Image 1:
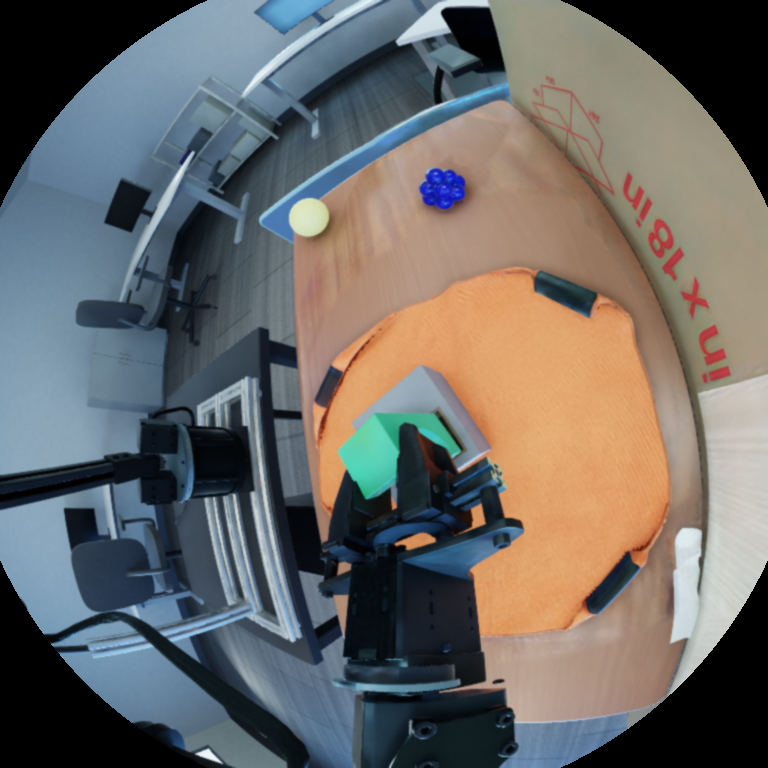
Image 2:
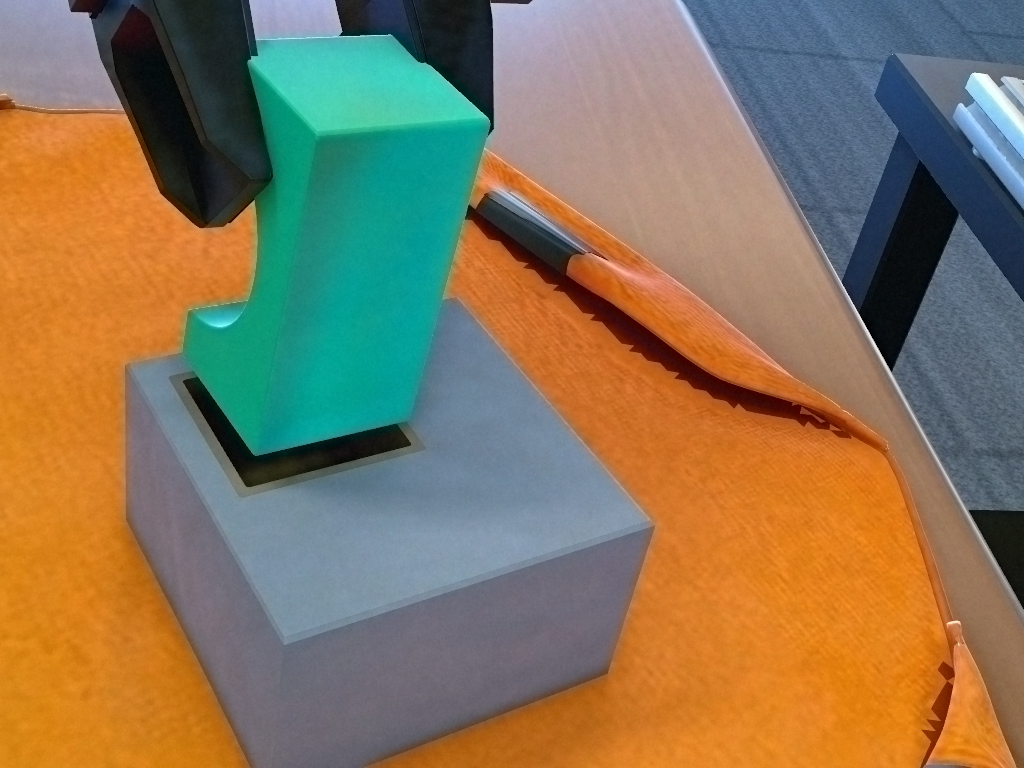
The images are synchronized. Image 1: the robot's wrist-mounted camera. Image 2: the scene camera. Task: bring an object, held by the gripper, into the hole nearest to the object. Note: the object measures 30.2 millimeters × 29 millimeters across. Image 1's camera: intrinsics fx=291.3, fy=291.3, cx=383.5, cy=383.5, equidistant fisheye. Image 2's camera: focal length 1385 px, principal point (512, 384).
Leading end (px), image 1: (430, 446)
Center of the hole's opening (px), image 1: (431, 443)
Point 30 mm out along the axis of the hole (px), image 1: (410, 446)
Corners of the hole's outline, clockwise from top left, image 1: (402, 437), (438, 410), (463, 449), (424, 475)
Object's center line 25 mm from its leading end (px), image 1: (409, 450)
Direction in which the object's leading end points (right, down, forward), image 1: [0.59, 0.09, 0.80]
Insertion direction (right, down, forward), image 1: [0.52, 0.12, 0.84]
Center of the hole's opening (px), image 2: (296, 412)
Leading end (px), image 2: (295, 388)
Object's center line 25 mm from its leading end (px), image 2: (319, 271)
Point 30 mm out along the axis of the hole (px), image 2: (309, 272)
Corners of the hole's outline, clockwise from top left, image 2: (181, 380), (339, 346), (412, 445), (246, 488)
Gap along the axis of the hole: 3.9 mm
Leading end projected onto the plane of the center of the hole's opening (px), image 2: (293, 405)
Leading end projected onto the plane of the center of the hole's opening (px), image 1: (432, 446)

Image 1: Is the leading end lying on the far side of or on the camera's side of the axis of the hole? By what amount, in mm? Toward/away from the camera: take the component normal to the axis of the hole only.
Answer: 0.5 mm to the camera's side

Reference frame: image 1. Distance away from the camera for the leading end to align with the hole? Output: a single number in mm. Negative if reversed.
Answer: 0.5

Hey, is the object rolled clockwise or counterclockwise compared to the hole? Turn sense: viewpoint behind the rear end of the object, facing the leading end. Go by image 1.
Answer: Counterclockwise

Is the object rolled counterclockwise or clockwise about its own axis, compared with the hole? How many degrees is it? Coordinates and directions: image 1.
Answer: 4° counterclockwise

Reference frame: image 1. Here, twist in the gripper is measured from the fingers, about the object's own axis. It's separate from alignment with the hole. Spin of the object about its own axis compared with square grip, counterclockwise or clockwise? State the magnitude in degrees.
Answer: 6° counterclockwise

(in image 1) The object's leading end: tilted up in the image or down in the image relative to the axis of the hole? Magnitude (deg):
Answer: 1° up

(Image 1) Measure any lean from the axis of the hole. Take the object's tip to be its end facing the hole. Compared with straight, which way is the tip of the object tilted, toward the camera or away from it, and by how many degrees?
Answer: Toward the camera, 5°

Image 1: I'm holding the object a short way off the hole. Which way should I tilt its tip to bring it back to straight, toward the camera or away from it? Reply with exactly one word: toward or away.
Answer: away

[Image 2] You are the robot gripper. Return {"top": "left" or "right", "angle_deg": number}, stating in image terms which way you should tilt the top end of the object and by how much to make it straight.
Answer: {"top": "left", "angle_deg": 5}
